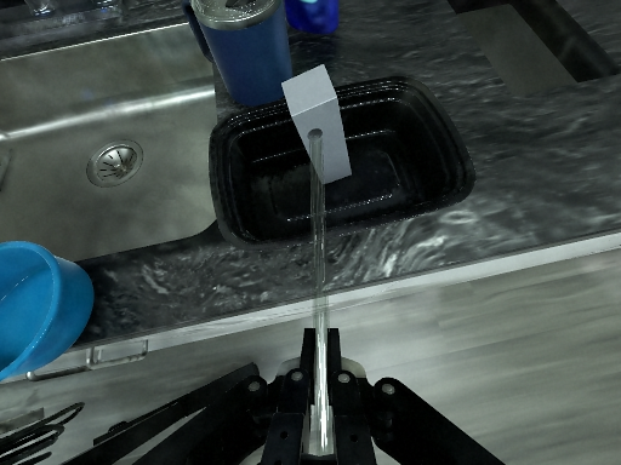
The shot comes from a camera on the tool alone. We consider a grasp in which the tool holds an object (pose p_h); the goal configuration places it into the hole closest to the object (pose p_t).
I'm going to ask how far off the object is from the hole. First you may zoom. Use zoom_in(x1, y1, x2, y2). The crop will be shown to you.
zoom_in(270, 70, 400, 200)
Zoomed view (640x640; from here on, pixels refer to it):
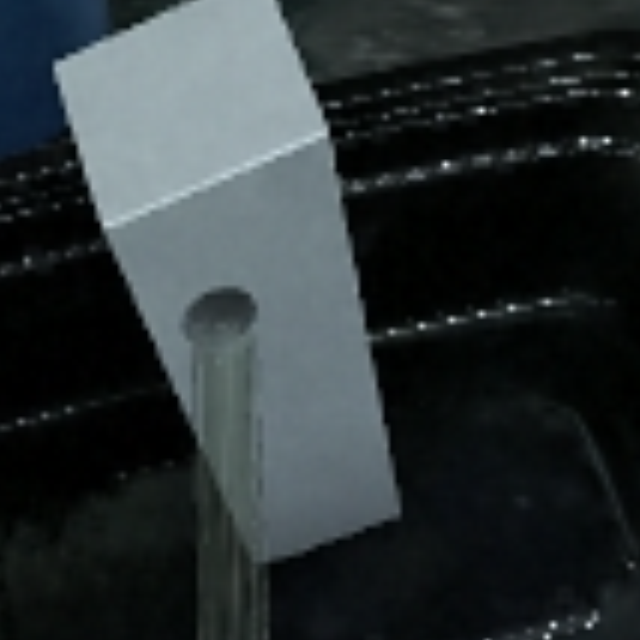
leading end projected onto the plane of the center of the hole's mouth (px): (218, 322)
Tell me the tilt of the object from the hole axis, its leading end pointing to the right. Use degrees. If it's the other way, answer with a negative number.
14
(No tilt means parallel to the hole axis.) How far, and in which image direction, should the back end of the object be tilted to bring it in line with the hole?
14° to the right
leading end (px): (225, 340)
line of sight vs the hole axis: 49°
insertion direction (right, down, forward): [-0.25, -0.90, 0.35]
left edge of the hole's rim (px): (183, 332)
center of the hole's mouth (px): (219, 318)
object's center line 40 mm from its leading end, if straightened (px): (294, 545)
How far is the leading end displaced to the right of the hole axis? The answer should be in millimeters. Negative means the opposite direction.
-0.2
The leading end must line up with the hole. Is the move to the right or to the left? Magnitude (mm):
right, 0.2 mm
